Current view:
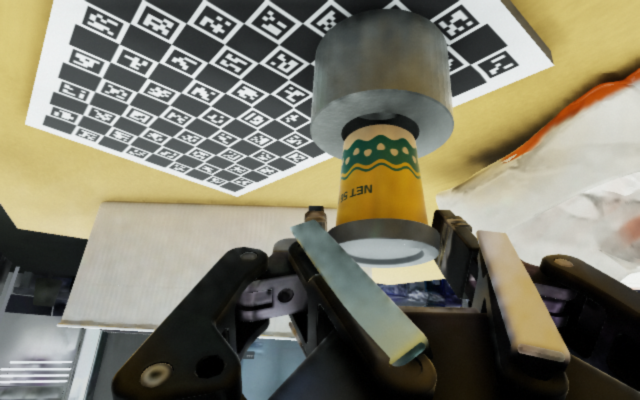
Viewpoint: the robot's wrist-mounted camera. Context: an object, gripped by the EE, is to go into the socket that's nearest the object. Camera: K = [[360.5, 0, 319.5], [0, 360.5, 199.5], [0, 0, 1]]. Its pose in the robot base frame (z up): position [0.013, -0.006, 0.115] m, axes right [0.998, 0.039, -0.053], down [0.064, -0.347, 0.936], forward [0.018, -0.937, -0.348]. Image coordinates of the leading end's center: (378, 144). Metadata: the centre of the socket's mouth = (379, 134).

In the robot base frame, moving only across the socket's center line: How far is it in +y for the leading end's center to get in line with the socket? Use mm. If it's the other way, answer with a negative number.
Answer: -0.3
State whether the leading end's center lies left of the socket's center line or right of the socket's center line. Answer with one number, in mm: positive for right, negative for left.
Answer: -0.4
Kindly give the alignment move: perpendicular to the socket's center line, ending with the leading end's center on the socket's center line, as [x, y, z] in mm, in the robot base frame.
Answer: [0.5, -0.3, 0.0]
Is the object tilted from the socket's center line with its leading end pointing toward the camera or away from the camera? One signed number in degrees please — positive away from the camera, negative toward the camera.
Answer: 3
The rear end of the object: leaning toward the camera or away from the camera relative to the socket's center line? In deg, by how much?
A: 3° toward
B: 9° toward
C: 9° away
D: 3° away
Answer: A
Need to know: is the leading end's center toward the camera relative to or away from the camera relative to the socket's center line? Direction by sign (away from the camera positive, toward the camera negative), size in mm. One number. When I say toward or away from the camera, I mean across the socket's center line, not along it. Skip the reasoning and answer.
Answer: -0.4
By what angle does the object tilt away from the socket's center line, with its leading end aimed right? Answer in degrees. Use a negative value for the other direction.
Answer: -1
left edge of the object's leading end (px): (343, 146)
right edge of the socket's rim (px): (419, 133)
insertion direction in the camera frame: [0.05, -0.94, 0.35]
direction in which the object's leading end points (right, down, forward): [0.04, -0.91, 0.40]
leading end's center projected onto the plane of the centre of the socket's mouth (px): (378, 134)
